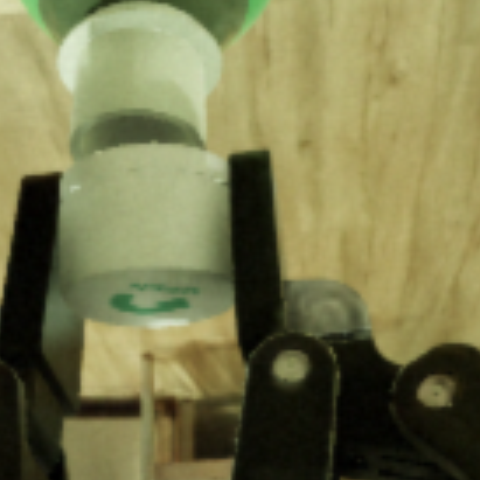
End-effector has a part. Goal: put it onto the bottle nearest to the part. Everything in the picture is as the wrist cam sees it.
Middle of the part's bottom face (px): (149,186)
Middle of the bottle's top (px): (137,151)
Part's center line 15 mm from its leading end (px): (151,268)
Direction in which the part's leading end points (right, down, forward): [-0.02, -0.80, 0.60]
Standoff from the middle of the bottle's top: 1.12 cm
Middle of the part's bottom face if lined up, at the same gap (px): (135,203)
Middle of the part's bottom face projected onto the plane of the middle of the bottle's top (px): (150,134)
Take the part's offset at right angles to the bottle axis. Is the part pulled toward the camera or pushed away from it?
pulled
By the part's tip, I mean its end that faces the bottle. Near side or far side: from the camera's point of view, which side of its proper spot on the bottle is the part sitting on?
Near side
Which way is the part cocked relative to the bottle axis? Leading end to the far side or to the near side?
Near side
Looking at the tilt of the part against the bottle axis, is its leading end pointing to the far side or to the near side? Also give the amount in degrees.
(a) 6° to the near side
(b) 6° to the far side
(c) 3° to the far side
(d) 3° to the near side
a
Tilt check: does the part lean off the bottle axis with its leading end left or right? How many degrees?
Left, 3°
